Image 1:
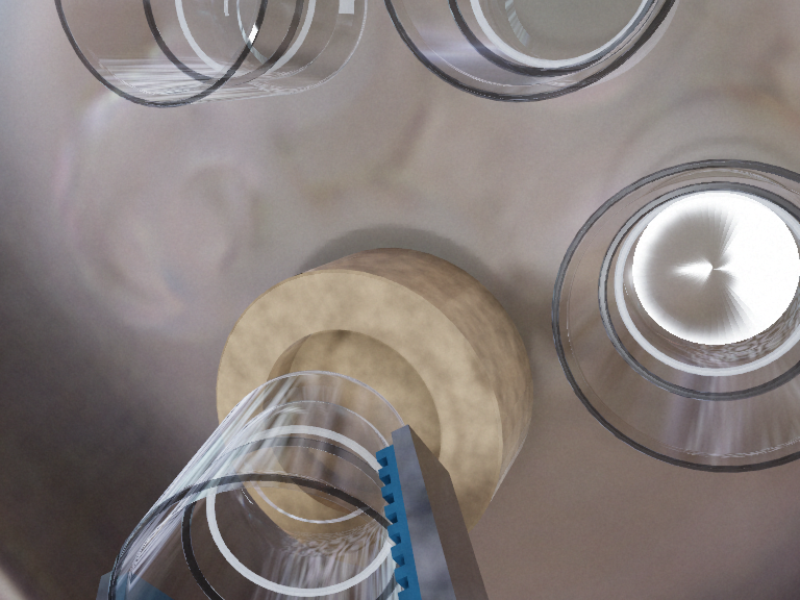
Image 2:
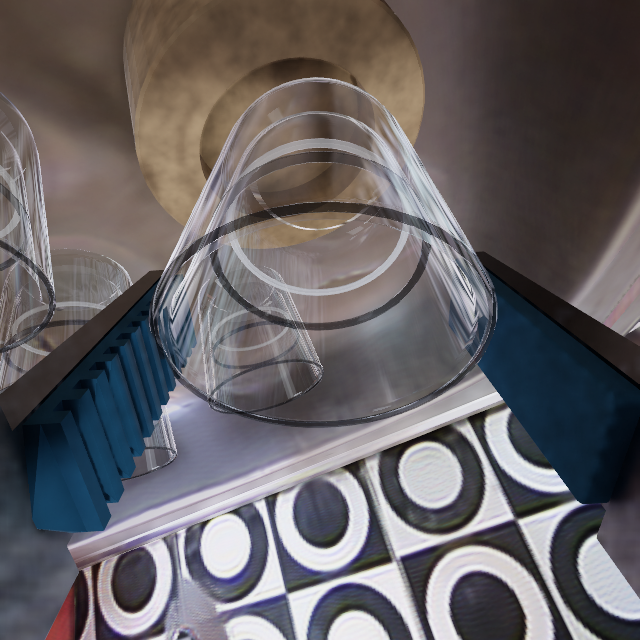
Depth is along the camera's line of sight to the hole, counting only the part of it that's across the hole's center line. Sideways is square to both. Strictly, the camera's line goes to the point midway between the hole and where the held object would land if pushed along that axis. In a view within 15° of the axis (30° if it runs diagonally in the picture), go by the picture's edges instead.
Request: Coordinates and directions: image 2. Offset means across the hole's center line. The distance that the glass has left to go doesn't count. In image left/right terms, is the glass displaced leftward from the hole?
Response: No
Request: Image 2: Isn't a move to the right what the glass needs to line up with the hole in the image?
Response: No
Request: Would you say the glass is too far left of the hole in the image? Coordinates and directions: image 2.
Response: No
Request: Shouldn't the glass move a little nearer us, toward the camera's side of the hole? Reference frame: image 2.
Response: No
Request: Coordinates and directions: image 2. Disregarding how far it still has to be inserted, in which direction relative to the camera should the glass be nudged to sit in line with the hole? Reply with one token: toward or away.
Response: away
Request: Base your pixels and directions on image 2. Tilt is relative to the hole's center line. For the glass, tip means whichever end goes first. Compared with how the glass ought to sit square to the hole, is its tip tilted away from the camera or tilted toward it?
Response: Away from the camera
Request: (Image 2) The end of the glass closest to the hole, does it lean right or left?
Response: It leans right.
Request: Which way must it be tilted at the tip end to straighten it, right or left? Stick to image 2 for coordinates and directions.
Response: left
